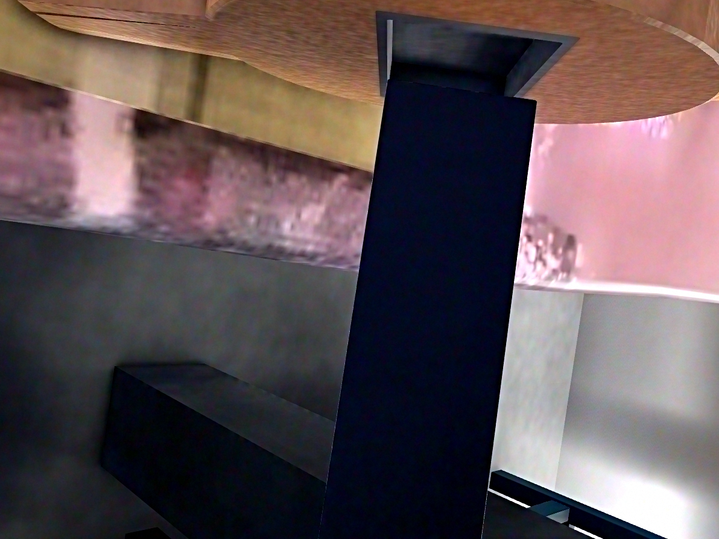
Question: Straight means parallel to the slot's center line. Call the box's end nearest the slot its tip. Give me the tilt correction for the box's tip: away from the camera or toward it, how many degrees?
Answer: Toward the camera, 7°
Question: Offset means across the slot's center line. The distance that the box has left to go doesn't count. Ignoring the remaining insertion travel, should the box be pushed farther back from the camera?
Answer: No.
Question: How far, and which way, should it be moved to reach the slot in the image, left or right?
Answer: 1 mm right
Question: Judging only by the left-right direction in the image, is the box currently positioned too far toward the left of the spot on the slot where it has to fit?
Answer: Yes
